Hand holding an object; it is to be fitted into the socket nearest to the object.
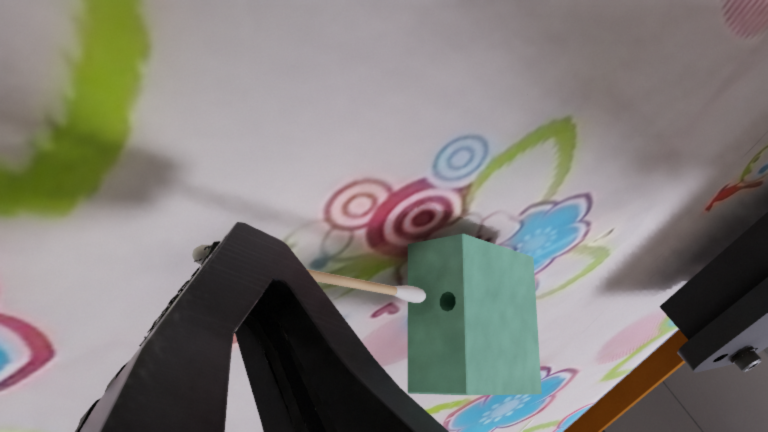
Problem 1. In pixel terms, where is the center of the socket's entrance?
(447, 301)
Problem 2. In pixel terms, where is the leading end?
(423, 296)
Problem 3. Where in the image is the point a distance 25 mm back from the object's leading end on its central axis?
(357, 283)
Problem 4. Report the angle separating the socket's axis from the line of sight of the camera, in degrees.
36.7
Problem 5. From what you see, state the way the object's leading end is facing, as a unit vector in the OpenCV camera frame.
[0.66, 0.22, 0.72]
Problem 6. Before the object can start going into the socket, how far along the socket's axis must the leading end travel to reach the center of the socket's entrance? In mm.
6.7 mm
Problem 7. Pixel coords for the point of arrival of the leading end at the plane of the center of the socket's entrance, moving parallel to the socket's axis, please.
(439, 299)
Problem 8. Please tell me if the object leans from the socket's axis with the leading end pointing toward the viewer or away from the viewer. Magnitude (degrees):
0.7° away
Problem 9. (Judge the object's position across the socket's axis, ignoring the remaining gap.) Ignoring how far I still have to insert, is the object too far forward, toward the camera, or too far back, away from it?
It's too far back.
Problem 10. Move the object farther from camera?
No
